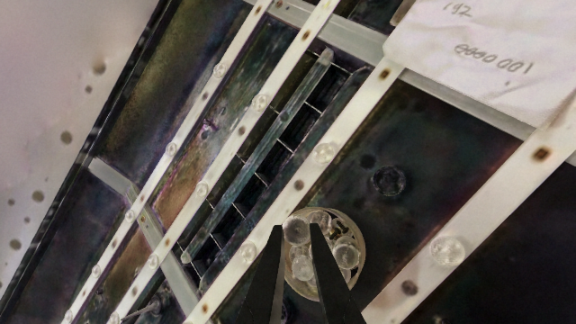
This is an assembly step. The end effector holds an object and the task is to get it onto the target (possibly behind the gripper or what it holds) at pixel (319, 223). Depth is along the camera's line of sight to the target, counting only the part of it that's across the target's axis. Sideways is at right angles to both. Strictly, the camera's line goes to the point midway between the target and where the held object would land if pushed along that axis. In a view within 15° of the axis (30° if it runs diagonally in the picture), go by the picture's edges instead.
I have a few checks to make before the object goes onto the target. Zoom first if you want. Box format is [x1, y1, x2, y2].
[250, 180, 350, 280]
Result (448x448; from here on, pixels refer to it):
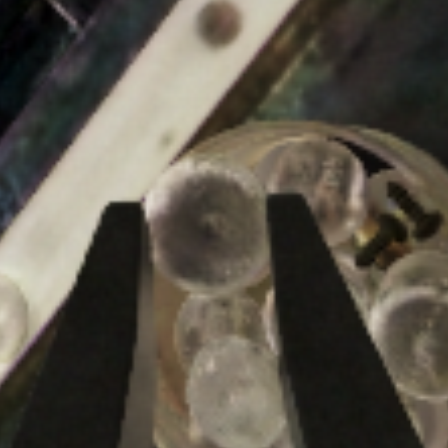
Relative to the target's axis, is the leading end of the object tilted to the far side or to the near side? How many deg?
Far side, 24°
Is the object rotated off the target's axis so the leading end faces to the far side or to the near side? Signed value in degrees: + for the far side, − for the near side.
+24
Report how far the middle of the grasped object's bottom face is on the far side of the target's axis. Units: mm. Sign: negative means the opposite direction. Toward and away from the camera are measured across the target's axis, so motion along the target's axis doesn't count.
-0.2
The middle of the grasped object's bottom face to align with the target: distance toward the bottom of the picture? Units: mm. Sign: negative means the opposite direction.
-0.1
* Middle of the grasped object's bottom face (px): (209,222)
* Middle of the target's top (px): (309,194)
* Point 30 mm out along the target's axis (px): (224,217)
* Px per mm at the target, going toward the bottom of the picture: 7.1
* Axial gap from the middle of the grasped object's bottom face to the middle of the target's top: 34.7 mm
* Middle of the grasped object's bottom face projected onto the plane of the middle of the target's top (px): (310,195)
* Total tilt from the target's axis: 25°
